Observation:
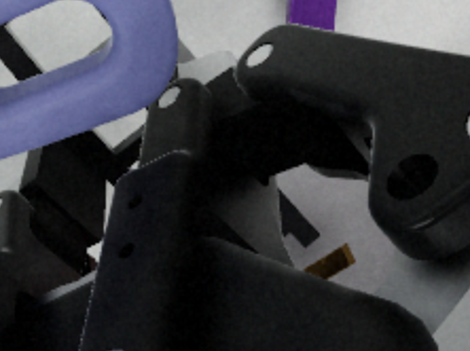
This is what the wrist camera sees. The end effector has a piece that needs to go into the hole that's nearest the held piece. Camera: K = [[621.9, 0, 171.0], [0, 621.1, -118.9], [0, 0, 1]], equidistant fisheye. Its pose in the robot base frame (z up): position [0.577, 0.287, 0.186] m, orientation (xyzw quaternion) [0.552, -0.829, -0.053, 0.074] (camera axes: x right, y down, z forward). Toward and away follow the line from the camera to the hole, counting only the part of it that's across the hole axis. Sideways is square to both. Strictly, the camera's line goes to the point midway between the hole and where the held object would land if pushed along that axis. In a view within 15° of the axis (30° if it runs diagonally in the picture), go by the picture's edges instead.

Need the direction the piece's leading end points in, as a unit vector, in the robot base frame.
[-0.96, -0.25, 0.10]

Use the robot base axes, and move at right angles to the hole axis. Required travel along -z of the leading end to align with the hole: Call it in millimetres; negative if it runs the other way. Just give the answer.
-6

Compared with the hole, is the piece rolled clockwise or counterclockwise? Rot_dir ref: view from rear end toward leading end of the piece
counterclockwise

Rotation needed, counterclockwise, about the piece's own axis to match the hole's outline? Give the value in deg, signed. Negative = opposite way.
-15

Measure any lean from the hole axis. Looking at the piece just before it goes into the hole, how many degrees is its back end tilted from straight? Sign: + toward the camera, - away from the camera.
-5°

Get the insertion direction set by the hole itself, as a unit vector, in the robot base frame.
[-0.97, -0.25, 0.00]

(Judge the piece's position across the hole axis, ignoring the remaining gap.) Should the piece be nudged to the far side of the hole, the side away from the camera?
No
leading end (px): (274,265)
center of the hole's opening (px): (297,284)
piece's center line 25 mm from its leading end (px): (225,215)
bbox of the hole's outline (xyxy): [247, 247, 349, 320]
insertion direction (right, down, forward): [0.60, 0.78, 0.17]
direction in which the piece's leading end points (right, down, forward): [0.60, 0.79, 0.08]
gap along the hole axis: 6 mm
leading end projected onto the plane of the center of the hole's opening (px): (284,274)
